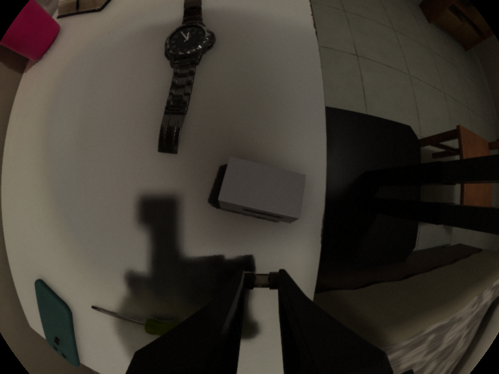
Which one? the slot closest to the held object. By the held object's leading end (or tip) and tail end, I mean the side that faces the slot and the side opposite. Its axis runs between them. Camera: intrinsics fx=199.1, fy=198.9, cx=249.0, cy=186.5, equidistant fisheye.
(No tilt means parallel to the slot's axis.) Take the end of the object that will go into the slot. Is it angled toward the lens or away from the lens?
Away from the lens
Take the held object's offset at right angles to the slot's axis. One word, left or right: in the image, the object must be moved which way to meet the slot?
left
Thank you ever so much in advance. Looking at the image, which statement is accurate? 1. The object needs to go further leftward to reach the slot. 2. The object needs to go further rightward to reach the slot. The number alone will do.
1
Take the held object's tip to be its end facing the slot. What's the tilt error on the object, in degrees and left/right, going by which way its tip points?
11° left
